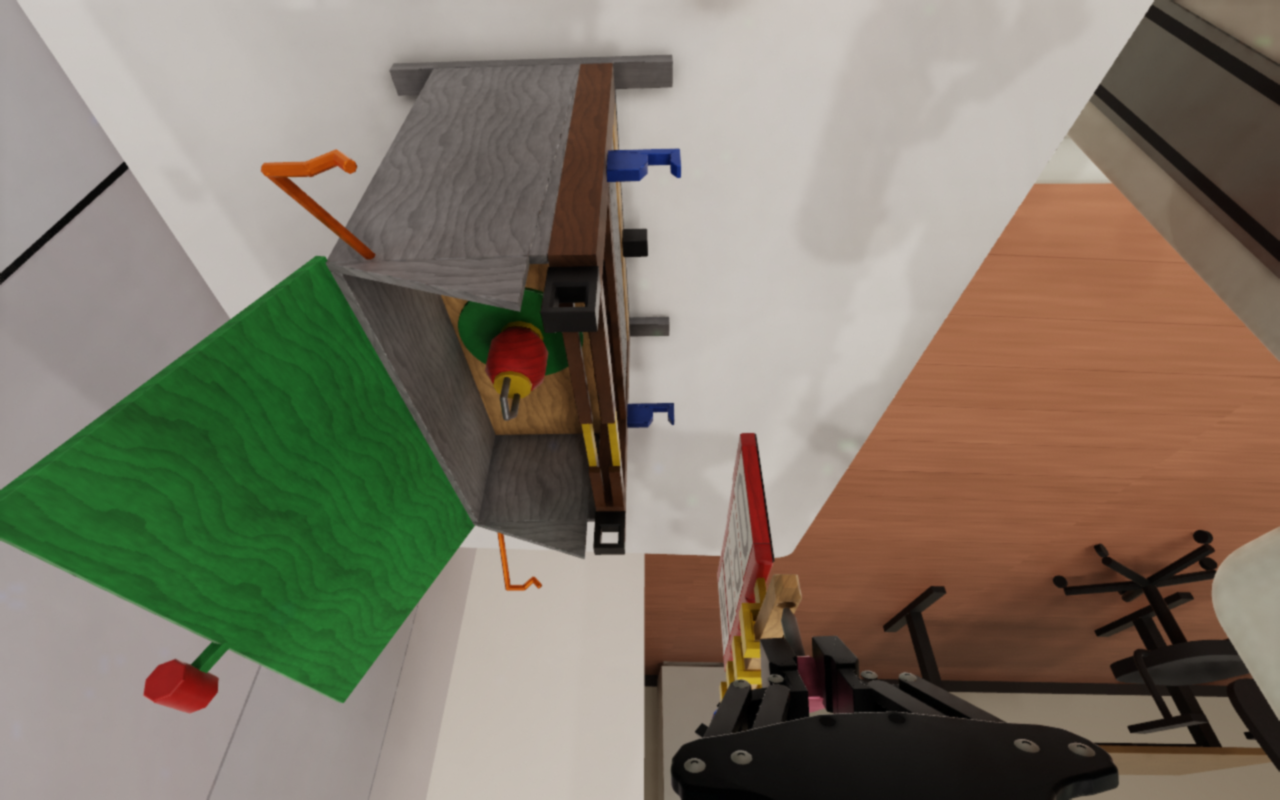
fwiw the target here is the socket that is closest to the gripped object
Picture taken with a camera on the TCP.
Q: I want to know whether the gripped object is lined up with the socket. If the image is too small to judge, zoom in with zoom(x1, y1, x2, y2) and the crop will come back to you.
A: zoom(730, 550, 870, 690)
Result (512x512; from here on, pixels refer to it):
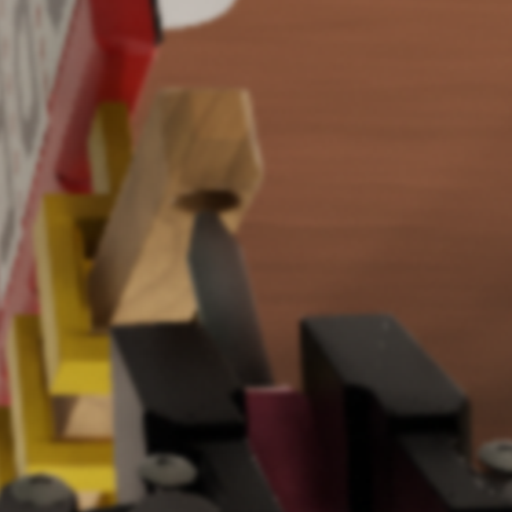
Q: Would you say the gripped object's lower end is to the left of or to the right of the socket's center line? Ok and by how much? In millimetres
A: 0 mm
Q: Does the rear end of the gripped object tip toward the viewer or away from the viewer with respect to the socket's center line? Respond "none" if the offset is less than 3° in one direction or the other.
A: Toward
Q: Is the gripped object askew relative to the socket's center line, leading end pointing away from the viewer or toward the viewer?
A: Away
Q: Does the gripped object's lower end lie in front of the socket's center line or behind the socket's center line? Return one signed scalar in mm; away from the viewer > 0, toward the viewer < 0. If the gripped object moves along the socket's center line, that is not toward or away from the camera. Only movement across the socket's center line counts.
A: -3
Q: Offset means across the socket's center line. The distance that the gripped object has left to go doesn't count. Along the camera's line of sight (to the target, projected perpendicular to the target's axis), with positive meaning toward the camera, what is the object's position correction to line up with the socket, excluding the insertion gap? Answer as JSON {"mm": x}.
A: {"mm": -3}
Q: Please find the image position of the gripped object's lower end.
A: [205, 213]
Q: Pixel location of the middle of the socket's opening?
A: [206, 201]
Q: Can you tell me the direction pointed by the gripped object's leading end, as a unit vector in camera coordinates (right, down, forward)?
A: [-0.03, -0.68, 0.73]
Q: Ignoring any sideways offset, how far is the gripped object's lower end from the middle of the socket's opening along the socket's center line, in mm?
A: 2 mm
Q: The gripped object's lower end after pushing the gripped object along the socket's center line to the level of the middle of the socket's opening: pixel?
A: [201, 191]
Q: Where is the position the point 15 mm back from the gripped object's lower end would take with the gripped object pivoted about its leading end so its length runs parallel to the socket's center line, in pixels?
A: [230, 378]
